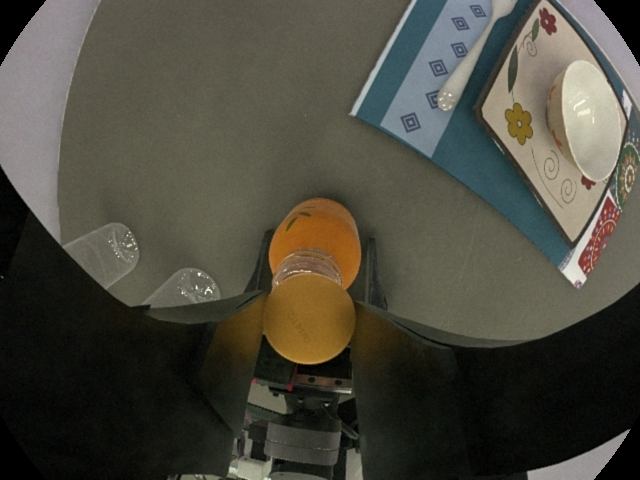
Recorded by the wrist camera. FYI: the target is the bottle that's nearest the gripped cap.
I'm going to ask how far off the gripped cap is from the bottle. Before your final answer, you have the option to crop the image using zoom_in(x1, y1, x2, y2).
zoom_in(200, 230, 350, 380)
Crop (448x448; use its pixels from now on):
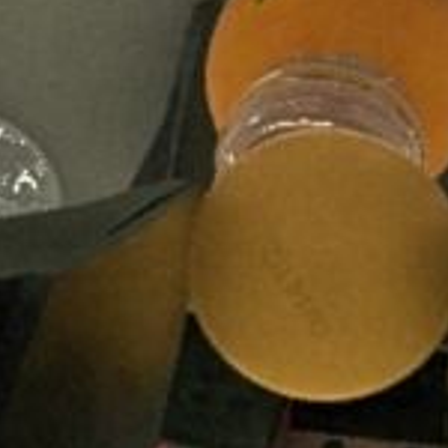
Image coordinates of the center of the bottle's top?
(311, 208)
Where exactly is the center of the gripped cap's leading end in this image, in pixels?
(324, 256)
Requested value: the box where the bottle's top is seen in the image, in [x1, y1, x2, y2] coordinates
[212, 119, 412, 284]
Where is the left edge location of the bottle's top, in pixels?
(213, 185)
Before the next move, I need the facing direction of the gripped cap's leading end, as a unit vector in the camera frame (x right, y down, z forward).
[-0.08, 0.10, 0.99]
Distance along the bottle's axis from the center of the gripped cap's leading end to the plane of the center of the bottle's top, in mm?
13.5 mm
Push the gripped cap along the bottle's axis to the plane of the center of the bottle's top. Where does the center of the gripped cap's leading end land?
(333, 208)
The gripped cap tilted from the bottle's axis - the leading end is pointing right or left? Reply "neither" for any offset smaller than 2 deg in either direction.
left
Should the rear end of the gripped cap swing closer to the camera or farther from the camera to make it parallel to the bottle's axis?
farther
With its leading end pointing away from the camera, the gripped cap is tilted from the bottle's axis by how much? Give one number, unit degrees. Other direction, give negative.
27.8
